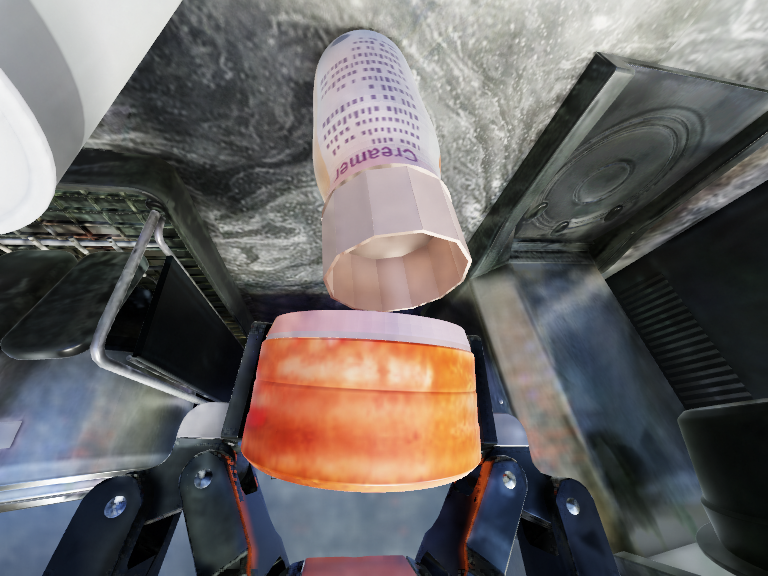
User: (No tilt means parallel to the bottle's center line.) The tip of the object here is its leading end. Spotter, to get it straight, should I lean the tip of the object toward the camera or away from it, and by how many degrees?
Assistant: Away from the camera, 13°
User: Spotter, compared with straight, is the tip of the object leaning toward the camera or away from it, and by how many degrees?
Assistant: Toward the camera, 13°
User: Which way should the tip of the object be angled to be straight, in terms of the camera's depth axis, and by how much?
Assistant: Away from the camera, 13°
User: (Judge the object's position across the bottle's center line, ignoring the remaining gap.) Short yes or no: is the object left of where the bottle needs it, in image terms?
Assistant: Yes
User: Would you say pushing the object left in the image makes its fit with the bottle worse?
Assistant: Yes
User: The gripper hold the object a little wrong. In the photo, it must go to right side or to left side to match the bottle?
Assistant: Right side
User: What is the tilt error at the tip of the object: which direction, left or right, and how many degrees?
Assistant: Right, 11°
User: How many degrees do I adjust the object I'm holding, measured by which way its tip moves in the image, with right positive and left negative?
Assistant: -11°
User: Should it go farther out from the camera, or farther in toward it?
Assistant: Farther out from the camera, 10.9 mm.
